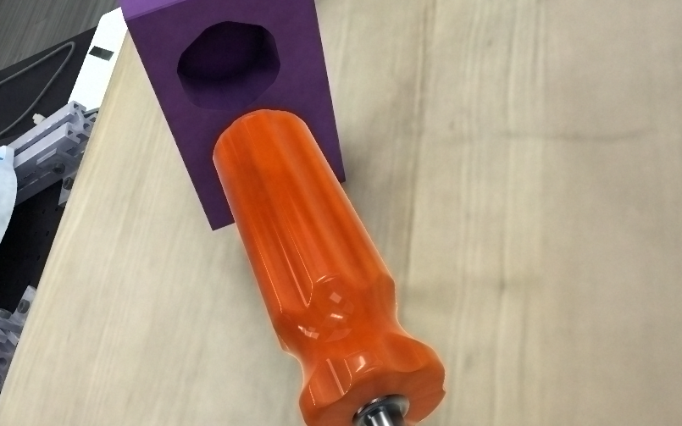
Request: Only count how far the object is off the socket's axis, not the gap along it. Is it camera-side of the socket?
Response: No.
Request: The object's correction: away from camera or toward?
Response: Toward the camera.
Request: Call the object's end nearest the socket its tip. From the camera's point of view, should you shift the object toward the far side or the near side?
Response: The near side
